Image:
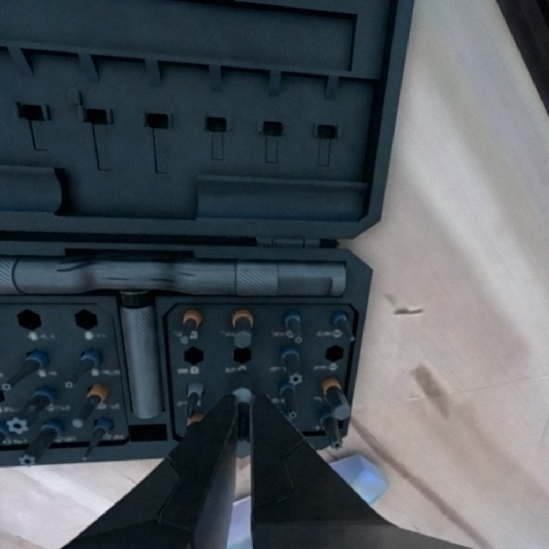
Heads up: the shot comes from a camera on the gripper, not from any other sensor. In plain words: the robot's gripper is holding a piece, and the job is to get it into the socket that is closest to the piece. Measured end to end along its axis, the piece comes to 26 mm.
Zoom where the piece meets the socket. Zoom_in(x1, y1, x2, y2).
zoom_in(180, 340, 310, 470)
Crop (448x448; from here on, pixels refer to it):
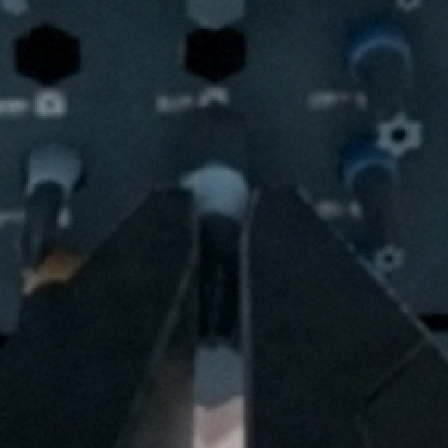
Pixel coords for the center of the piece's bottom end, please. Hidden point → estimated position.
x=214, y=125
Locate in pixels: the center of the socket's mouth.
x=215, y=52
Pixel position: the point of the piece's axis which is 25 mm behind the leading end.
x=212, y=334
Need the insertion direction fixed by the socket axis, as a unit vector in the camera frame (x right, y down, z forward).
[-0.10, -0.30, 0.95]
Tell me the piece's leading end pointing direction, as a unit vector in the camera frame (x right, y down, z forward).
[-0.10, -0.32, 0.94]
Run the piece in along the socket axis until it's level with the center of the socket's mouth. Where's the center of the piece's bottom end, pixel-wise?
x=215, y=75
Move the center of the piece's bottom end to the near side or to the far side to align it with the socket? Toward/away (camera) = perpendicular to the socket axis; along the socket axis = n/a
near side
